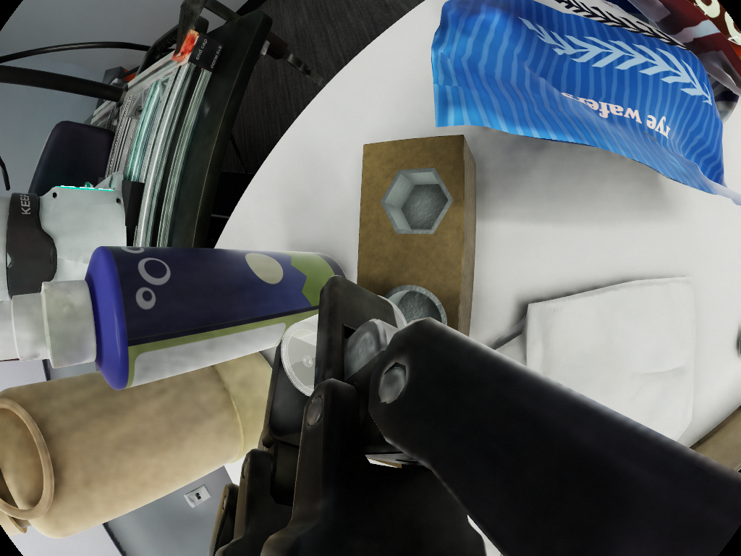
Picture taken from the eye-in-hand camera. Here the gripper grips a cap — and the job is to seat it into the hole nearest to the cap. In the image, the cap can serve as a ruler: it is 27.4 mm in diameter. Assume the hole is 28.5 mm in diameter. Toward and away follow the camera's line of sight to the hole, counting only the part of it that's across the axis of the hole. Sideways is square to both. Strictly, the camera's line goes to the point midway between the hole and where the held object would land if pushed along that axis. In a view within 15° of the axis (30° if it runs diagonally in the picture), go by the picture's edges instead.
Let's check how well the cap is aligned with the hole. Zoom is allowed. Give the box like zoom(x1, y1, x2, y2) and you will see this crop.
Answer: zoom(250, 230, 490, 470)
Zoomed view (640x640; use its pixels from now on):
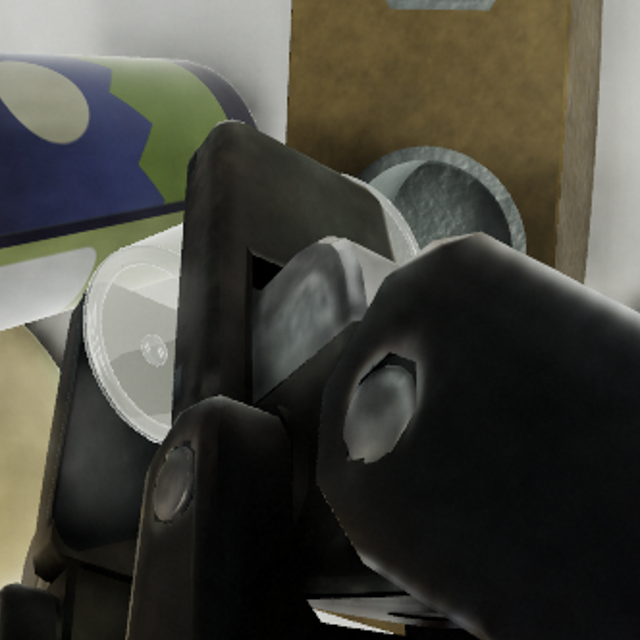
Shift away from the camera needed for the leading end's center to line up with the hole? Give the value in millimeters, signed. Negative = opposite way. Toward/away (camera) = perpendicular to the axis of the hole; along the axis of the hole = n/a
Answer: -2
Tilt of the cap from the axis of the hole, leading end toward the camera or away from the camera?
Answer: toward
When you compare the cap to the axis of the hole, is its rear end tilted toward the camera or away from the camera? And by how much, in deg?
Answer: away, 6 deg
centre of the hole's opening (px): (426, 249)
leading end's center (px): (329, 276)
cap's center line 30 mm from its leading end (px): (172, 342)
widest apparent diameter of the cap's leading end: 212 px
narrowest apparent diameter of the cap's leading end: 176 px
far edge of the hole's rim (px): (354, 283)
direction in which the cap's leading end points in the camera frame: [0.53, -0.07, 0.85]
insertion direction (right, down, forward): [0.45, -0.04, 0.89]
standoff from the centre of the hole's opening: 30 mm
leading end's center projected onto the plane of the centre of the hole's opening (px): (410, 239)
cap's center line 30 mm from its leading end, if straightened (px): (193, 336)
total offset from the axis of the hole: 3 mm
